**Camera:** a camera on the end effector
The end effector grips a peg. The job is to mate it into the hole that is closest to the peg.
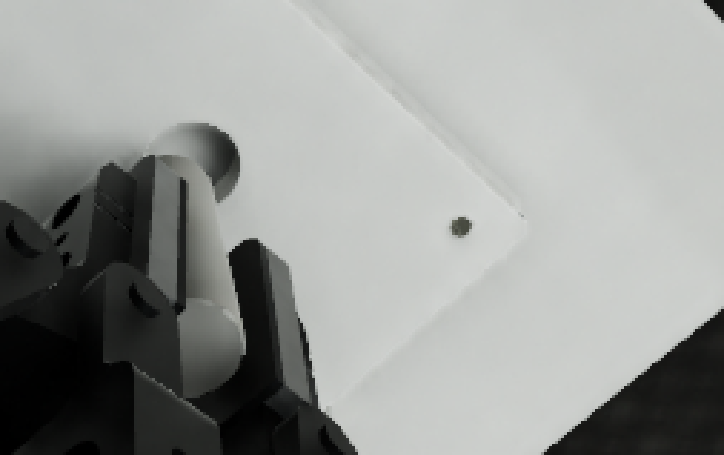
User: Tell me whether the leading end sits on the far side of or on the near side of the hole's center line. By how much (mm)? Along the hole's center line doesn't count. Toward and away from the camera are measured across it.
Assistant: far side, 2.8 mm
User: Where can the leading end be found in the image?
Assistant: (167, 195)
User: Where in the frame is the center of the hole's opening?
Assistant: (191, 168)
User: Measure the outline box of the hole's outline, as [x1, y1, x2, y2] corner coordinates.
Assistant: [142, 122, 239, 212]
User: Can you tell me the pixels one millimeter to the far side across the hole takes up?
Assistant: 5.2
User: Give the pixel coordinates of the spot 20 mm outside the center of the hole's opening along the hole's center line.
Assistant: (203, 219)
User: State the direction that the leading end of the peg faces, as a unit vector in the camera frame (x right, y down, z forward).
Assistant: [-0.03, -0.42, 0.91]
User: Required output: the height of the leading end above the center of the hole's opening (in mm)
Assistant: 3.2 mm
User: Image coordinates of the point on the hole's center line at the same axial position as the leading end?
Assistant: (193, 175)
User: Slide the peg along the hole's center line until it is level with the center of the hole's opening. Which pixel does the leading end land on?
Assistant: (165, 188)
